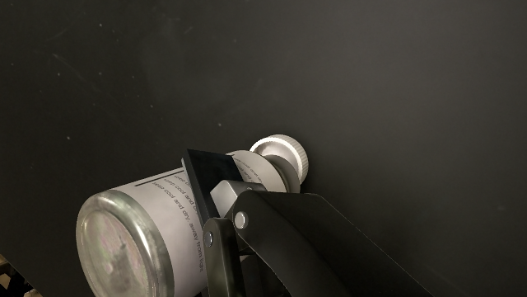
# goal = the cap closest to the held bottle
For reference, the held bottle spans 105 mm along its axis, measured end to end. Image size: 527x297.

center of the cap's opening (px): (273, 167)
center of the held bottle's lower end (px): (274, 182)
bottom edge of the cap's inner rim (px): (273, 193)
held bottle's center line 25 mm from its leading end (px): (249, 195)
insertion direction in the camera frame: [0.41, -0.18, 0.89]
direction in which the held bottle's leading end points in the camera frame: [0.56, -0.18, 0.81]
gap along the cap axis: 17 mm
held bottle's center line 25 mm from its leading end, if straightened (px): (256, 195)
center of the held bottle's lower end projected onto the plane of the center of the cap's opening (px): (284, 175)
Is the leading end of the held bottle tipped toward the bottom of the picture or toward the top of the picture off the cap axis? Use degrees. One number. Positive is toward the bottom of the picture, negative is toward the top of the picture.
-1
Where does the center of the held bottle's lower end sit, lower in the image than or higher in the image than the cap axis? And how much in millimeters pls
5 mm lower
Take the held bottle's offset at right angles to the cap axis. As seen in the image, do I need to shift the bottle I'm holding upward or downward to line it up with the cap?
upward
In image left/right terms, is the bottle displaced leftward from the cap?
No
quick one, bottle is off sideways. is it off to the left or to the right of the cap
to the right
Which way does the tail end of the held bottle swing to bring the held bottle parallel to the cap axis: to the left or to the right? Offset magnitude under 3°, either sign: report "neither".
right
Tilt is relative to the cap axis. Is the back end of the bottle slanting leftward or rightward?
It slants leftward.
